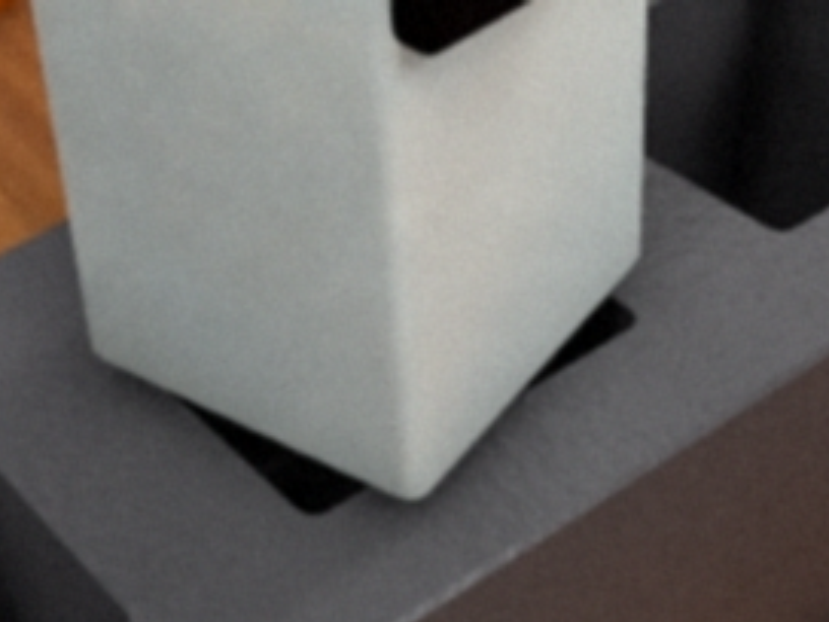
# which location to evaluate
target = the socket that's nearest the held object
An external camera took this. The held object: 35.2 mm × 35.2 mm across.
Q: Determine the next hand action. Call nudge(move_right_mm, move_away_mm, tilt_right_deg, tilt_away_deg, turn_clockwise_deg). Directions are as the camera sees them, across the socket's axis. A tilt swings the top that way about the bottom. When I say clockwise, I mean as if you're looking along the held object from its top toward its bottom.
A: nudge(-1.1, 1.4, 0, 1, 17)
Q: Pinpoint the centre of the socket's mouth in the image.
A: (352, 313)
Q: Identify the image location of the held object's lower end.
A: (365, 308)
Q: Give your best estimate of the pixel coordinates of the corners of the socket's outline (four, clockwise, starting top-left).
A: (79, 307), (386, 145), (645, 319), (310, 522)
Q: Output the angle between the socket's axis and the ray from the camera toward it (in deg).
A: 51°
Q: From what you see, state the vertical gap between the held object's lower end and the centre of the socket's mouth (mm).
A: 1 mm
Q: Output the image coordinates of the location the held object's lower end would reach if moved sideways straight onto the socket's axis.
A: (351, 300)
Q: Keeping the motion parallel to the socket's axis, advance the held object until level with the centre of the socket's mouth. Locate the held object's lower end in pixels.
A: (365, 322)
